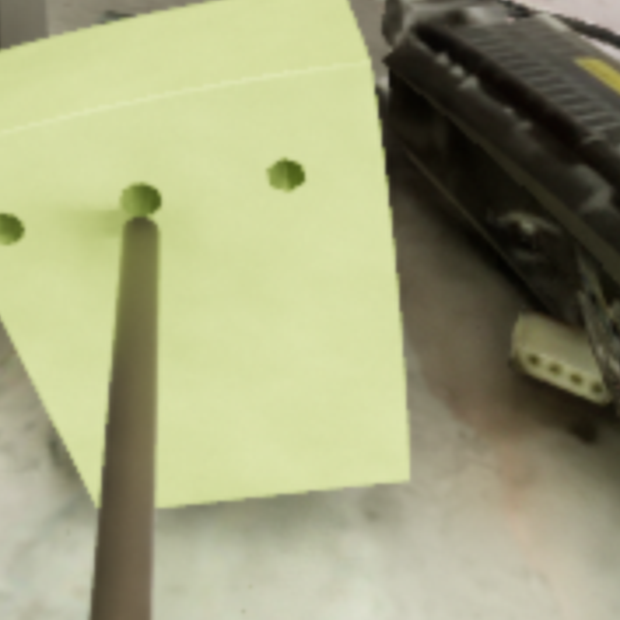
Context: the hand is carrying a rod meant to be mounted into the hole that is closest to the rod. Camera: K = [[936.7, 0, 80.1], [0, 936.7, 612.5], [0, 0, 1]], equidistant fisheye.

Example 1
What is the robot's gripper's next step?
Tilt the rod's tail end 9° to the far side, pivoting on its leading end. Move the rod 2.1 mm to the near side. Then guide it straight in.

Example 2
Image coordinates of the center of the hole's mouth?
x=140, y=200

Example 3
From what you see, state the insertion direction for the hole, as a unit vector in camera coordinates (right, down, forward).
[0.08, -0.86, 0.50]

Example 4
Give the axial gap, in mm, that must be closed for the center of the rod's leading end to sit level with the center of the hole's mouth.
5.4 mm

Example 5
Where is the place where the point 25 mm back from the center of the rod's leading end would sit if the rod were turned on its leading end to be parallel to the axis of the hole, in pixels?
x=133, y=348

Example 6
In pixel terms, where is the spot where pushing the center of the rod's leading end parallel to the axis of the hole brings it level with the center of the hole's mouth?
x=142, y=211
